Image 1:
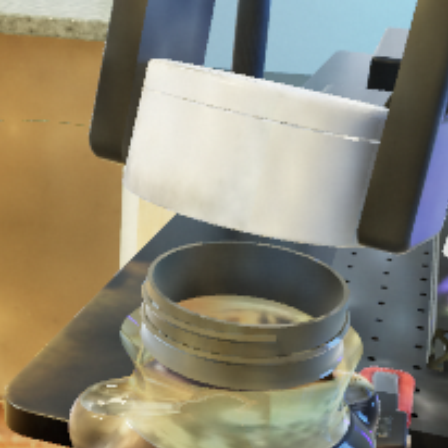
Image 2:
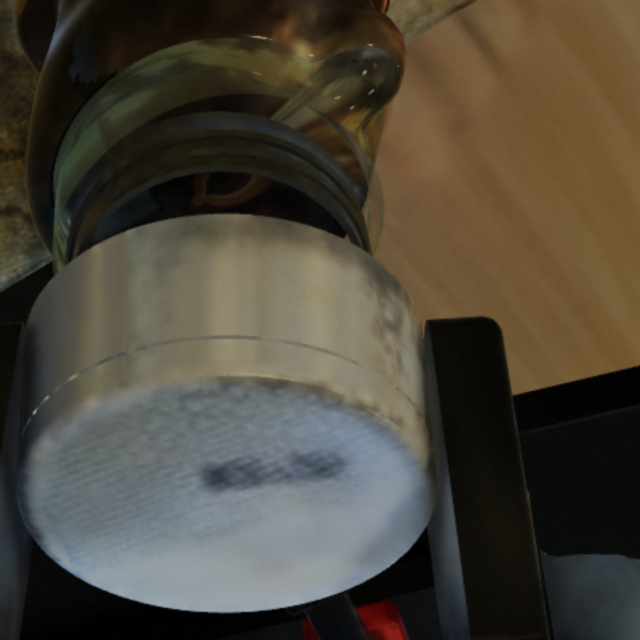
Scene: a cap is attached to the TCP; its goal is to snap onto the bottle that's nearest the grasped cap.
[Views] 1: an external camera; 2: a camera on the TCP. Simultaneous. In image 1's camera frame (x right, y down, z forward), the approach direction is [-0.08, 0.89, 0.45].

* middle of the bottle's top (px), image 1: [248, 279]
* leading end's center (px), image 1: [251, 209]
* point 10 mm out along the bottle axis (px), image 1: [254, 222]
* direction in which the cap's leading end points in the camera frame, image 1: [-0.21, 0.94, 0.28]
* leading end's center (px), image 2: [222, 351]
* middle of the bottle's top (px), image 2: [219, 292]
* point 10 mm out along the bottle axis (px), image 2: [222, 348]
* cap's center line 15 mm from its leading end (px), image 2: [225, 472]
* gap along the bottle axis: 13 mm
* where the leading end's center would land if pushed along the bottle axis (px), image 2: [218, 281]
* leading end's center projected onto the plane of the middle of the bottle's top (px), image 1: [243, 282]
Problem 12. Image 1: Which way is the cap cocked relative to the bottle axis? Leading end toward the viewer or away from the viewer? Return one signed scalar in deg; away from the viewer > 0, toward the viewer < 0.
-11
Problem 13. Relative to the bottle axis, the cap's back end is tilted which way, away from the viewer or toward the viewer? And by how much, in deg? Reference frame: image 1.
away, 11 deg
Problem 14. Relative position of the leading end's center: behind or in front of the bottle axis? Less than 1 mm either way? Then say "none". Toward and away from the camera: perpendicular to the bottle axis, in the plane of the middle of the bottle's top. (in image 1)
in front
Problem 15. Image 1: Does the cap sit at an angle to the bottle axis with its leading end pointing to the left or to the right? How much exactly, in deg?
left, 7 deg
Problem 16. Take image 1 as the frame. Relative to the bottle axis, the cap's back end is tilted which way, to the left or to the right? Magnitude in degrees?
right, 7 deg
